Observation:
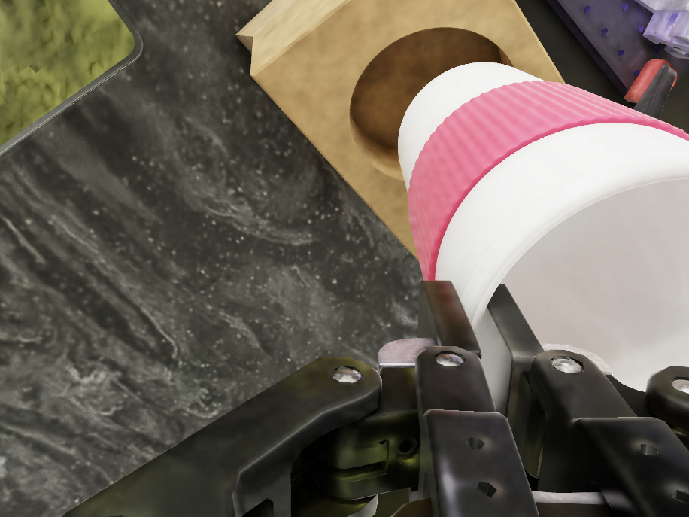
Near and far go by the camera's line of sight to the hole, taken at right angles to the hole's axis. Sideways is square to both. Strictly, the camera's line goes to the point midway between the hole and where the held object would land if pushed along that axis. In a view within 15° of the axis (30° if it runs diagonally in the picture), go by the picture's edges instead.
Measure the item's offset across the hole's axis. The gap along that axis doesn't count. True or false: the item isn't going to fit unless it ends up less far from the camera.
True
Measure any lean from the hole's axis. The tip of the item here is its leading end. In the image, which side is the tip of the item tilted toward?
Left
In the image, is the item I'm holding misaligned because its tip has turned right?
No
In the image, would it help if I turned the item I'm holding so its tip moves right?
Yes
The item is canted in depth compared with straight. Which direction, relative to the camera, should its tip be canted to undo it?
Toward the camera
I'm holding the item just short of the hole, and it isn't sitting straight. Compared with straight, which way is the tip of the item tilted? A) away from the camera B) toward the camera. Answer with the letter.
A
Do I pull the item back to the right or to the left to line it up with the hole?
left
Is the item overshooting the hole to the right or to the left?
right
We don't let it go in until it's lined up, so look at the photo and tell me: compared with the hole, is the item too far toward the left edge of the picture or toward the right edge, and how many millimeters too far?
Toward the right edge, 10.4 mm
